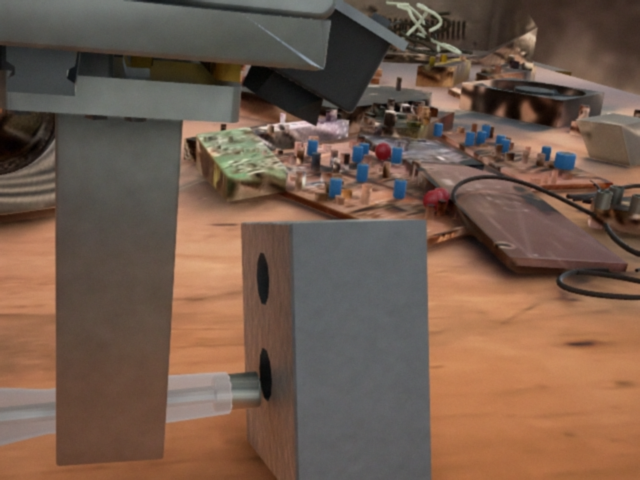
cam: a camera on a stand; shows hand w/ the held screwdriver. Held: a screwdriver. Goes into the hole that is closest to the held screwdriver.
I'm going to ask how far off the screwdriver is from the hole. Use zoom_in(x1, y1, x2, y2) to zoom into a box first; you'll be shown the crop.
zoom_in(170, 300, 310, 440)
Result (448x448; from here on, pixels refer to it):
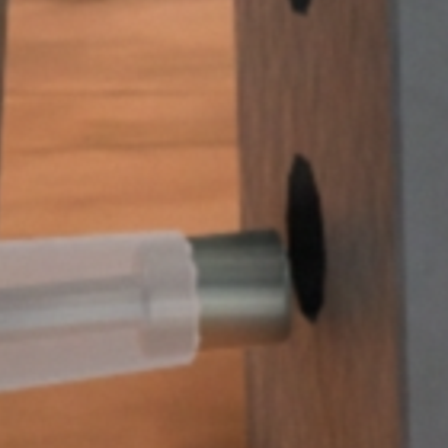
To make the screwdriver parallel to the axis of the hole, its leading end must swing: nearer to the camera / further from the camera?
Further
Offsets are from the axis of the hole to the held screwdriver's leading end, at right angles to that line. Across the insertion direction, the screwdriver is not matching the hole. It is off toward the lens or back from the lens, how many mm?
Toward the lens, 2.9 mm.
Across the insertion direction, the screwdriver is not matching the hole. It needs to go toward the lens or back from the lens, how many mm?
Back from the lens, 2.9 mm.
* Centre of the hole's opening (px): (305, 238)
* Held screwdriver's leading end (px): (282, 286)
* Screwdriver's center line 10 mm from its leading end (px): (151, 299)
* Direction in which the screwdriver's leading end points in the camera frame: [0.96, -0.05, 0.27]
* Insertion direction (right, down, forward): [0.95, -0.03, 0.30]
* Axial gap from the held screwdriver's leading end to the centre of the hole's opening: 2.7 mm
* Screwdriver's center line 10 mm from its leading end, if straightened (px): (152, 298)
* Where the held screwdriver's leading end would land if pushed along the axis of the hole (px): (317, 282)
